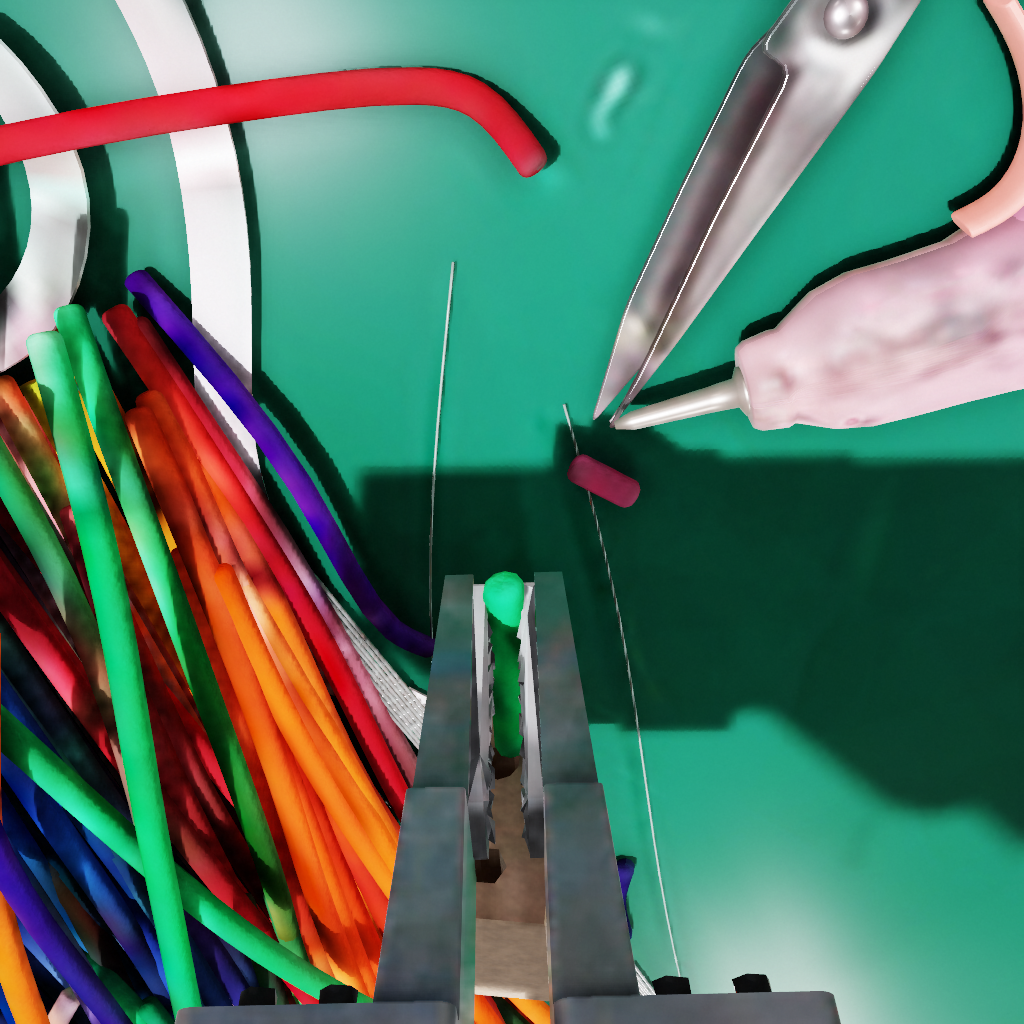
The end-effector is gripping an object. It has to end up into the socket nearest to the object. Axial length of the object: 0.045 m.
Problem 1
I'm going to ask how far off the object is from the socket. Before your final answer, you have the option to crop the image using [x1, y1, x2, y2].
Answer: [410, 650, 610, 850]
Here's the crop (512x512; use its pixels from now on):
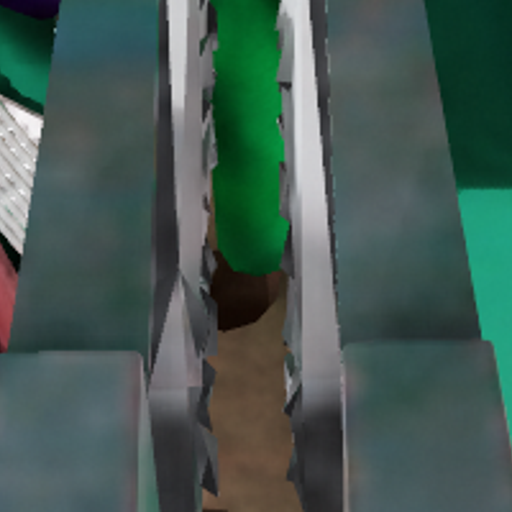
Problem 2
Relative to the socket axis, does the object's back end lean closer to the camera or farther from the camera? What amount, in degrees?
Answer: closer, 0.5°
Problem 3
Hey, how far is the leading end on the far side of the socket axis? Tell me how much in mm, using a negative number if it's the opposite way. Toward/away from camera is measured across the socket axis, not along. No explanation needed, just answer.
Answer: 2.2
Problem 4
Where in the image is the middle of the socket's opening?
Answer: (230, 286)
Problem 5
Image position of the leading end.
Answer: (262, 247)
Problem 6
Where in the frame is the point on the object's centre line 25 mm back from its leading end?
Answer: (250, 33)
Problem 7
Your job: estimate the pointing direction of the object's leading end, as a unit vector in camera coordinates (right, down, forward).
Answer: [0.03, 0.73, 0.68]
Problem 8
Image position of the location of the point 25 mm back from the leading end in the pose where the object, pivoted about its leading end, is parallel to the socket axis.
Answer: (244, 31)
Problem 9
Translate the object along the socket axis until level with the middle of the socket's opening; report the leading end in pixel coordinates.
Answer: (262, 256)
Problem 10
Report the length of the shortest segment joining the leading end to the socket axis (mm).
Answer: 3.4 mm
